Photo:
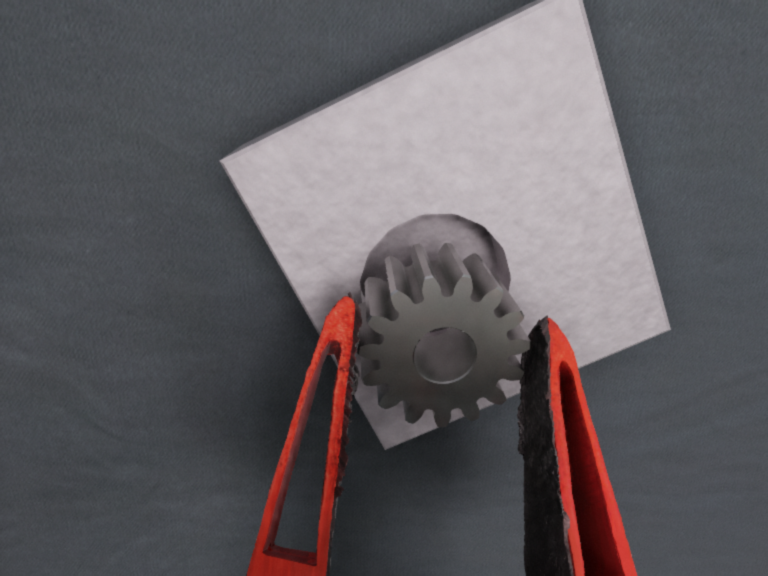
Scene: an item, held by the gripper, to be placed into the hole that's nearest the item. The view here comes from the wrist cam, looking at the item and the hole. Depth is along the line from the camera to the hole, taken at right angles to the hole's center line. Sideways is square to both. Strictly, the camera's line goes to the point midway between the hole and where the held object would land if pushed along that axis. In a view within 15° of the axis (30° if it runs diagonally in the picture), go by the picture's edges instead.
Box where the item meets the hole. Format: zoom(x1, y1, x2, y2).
zoom(290, 160, 580, 450)
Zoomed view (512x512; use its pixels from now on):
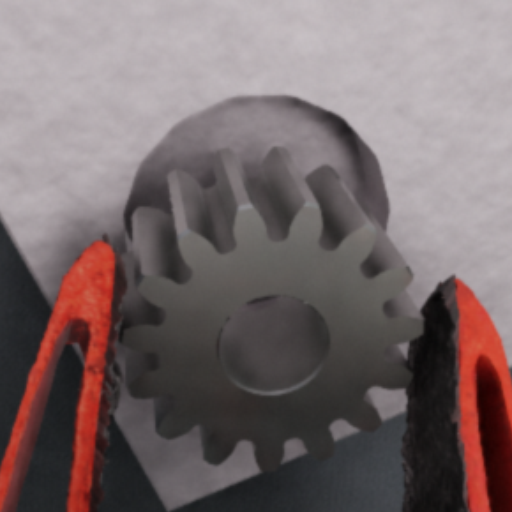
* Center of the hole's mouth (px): [257, 225]
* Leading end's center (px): [248, 268]
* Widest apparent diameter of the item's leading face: 261 px
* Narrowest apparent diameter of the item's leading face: 234 px
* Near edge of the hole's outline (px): [209, 104]
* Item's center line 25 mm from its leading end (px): [273, 344]
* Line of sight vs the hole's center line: 23.8°
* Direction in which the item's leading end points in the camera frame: [-0.05, -0.38, 0.92]
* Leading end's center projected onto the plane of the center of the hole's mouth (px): [241, 248]
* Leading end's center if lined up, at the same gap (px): [265, 244]
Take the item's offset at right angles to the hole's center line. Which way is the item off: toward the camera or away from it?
Away from the camera, 3.0 mm.
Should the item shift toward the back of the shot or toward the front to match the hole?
Toward the front
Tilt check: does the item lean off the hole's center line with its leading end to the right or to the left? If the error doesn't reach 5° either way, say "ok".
ok
